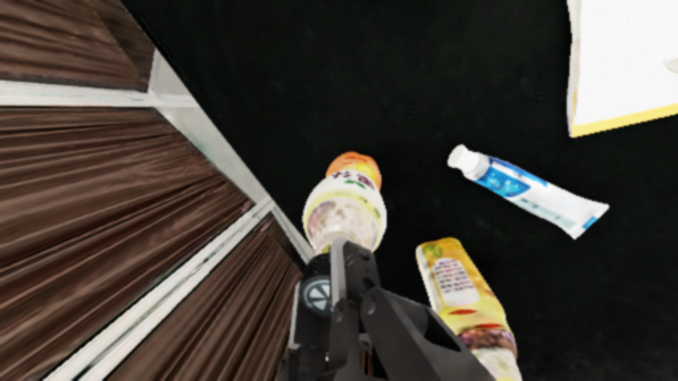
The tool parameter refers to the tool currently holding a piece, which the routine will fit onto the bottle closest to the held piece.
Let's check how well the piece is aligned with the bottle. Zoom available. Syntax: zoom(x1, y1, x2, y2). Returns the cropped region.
zoom(270, 200, 410, 340)
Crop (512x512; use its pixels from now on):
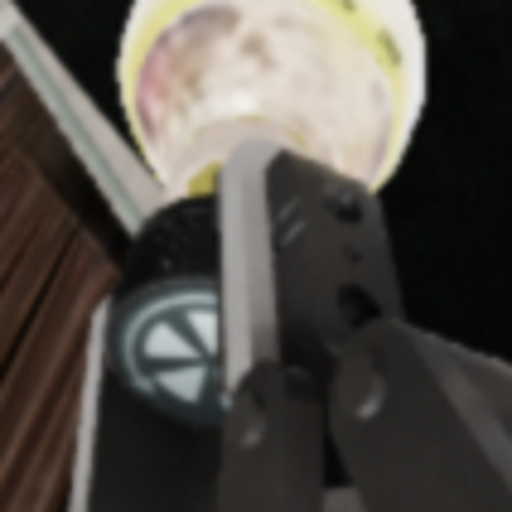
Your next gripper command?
Swing the piece's rear end 9 deg toward the camera, pivoting on its leading end. Shift the piece 2.5 mm toward the camera. Then push it straight on.
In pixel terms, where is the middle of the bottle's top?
[239, 220]
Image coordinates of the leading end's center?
[230, 273]
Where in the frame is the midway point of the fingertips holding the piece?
[222, 277]
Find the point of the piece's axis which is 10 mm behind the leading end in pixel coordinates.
[218, 325]
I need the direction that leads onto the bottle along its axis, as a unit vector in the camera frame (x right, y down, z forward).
[0.12, -0.31, 0.94]
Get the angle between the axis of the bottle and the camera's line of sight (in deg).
34
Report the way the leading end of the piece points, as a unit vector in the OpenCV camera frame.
[0.14, -0.45, 0.88]
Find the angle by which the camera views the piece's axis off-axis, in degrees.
46
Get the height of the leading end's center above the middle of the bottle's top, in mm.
10.5
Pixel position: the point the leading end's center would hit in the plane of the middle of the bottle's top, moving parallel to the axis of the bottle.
[239, 233]
